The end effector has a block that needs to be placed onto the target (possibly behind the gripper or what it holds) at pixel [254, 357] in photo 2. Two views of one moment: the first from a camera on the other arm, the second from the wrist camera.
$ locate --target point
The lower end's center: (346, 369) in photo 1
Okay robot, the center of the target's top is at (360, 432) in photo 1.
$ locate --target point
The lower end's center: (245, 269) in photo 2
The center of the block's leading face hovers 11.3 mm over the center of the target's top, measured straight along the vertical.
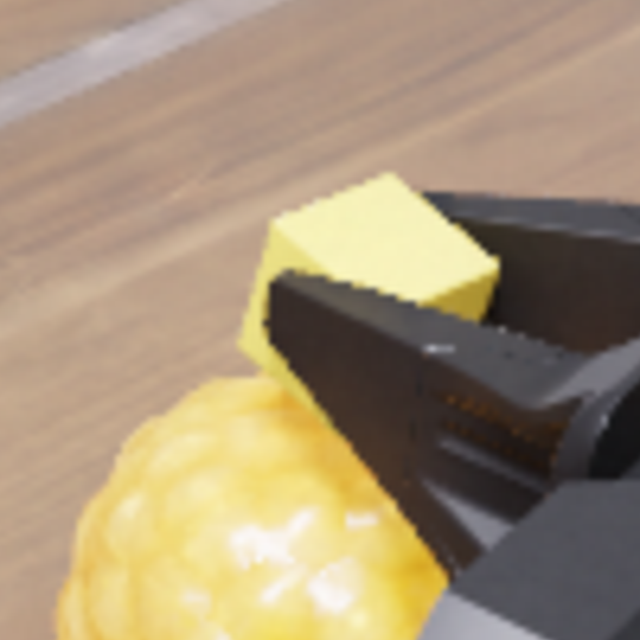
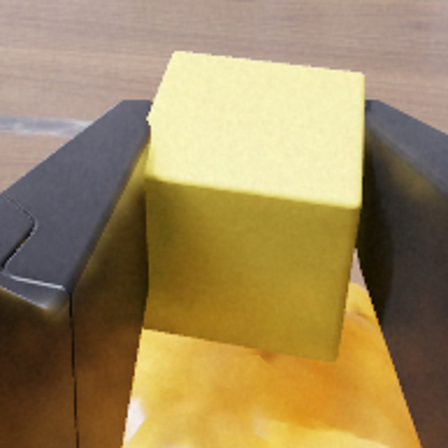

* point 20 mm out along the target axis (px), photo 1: (374, 324)
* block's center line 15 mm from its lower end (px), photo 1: (371, 293)
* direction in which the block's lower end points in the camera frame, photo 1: [-0.13, 0.64, 0.76]
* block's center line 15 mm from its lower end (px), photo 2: (251, 180)
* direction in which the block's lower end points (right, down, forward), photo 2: [-0.01, 0.86, 0.50]
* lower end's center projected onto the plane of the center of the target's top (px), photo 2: (242, 340)
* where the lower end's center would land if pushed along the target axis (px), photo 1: (339, 429)
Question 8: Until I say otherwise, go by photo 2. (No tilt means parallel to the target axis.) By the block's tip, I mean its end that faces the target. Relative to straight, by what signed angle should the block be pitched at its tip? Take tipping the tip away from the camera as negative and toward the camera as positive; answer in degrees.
+11°
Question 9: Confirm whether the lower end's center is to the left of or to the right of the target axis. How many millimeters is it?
1.7 mm left
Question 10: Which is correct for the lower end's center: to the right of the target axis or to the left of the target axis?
left
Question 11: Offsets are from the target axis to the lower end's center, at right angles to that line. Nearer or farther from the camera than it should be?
farther
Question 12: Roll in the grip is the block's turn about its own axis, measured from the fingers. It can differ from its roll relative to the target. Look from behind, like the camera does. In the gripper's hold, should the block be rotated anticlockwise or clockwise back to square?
It should be rotated anticlockwise by 12 degrees.
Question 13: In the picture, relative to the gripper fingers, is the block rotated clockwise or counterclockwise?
It's rotated clockwise.
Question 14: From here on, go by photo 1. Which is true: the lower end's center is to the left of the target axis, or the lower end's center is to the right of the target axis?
left
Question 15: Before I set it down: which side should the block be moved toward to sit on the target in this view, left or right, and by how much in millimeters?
Right, 3.4 millimeters
